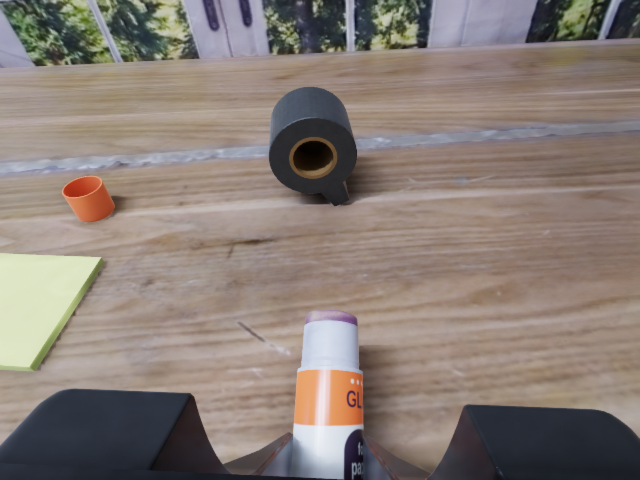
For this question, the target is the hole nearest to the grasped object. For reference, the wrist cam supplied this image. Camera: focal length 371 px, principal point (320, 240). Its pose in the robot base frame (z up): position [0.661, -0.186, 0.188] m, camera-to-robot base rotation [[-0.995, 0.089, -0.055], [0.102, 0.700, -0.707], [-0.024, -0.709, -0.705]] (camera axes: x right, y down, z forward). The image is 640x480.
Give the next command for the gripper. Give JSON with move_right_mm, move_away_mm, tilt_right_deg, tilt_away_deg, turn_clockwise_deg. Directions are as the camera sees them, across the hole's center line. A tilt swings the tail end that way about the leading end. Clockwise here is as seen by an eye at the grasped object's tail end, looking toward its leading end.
{"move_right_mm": -0.2, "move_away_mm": -0.3, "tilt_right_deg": 8, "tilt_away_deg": -17, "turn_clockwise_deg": 0}

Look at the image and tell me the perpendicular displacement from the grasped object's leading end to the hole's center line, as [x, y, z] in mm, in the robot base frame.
[0.2, 0.0, 0.2]

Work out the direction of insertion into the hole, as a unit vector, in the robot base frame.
[-0.03, -1.00, 0.00]

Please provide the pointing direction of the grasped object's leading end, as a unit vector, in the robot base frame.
[-0.15, -0.95, 0.29]

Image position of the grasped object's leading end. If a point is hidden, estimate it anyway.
(331, 315)

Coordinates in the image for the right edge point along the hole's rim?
(333, 156)

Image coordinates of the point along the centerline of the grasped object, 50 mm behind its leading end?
(327, 440)

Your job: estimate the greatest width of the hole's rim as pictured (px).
40 px

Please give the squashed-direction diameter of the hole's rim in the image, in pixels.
35 px

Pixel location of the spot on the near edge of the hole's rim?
(311, 140)

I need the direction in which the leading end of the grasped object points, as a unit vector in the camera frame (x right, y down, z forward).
[0.04, -0.88, 0.47]

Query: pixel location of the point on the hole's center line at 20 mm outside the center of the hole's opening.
(315, 175)

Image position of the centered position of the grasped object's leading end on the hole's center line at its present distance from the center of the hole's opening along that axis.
(330, 315)

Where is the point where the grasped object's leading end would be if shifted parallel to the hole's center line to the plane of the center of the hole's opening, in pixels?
(313, 159)
